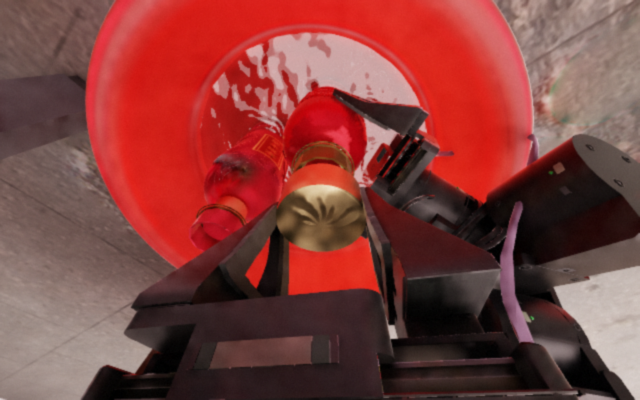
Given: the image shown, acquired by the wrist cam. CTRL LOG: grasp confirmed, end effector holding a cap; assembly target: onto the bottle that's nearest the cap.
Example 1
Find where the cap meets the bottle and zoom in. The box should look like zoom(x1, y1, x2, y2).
zoom(260, 100, 410, 250)
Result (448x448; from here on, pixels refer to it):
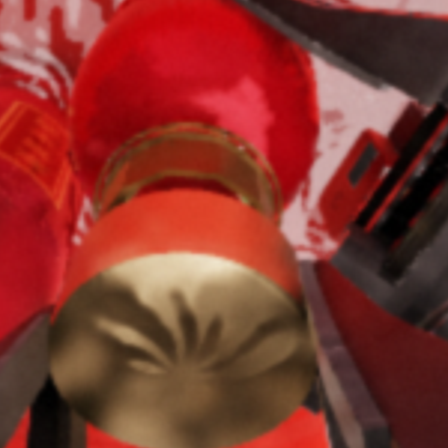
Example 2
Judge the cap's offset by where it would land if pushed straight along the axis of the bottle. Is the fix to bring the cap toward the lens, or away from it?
Away from the lens, 2.0 mm.
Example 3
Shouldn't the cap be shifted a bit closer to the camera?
No
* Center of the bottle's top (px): (184, 254)
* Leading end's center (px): (185, 292)
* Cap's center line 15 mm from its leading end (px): (183, 340)
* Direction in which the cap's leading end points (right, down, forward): [0.03, -0.61, 0.79]
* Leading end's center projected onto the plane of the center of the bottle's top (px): (187, 247)
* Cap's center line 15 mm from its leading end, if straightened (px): (182, 337)
